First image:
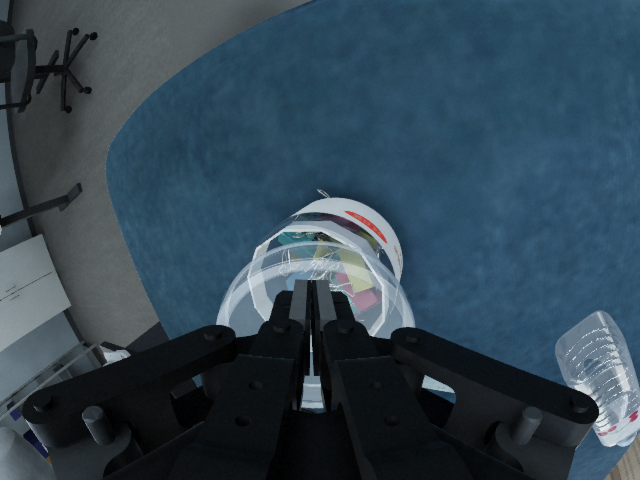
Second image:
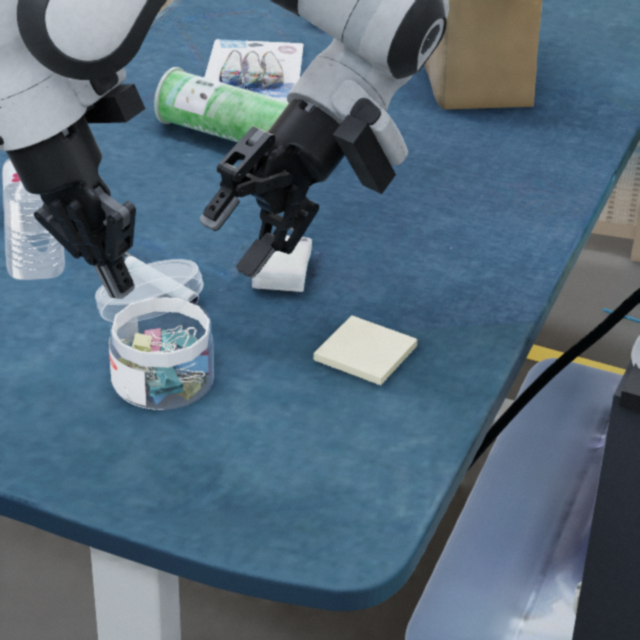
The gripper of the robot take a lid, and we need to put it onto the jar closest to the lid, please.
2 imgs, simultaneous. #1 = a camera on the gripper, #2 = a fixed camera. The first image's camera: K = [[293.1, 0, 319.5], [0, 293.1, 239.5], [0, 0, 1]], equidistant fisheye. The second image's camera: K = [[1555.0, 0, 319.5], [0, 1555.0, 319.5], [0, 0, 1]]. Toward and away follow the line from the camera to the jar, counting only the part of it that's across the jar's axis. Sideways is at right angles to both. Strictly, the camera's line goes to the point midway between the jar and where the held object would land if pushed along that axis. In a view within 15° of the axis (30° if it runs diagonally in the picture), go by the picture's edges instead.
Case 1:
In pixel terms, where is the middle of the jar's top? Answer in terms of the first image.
(311, 298)
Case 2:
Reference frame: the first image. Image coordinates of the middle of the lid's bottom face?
(315, 326)
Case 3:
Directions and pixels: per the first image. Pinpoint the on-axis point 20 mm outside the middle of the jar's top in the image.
(298, 316)
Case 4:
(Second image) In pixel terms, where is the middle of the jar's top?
(160, 324)
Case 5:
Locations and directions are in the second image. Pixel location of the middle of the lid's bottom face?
(152, 299)
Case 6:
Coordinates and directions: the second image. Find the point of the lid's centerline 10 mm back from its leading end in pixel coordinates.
(149, 289)
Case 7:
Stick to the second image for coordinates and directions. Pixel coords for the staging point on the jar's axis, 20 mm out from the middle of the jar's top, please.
(159, 307)
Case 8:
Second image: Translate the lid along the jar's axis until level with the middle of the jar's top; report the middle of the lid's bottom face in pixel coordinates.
(153, 319)
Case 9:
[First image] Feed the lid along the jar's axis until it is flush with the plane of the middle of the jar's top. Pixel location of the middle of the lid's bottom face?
(329, 304)
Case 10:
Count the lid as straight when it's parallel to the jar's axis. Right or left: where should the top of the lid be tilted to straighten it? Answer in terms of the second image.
right
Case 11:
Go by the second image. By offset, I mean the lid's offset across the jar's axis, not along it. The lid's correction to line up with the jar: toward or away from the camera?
Toward
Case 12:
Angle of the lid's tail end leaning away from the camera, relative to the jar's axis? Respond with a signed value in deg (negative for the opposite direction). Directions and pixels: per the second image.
15
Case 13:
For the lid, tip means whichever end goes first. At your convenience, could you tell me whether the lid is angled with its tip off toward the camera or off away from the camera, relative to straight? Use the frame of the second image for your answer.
Toward
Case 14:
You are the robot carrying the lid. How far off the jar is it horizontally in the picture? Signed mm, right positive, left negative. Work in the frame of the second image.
-7.0 mm
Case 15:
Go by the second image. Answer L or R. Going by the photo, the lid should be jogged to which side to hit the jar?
R
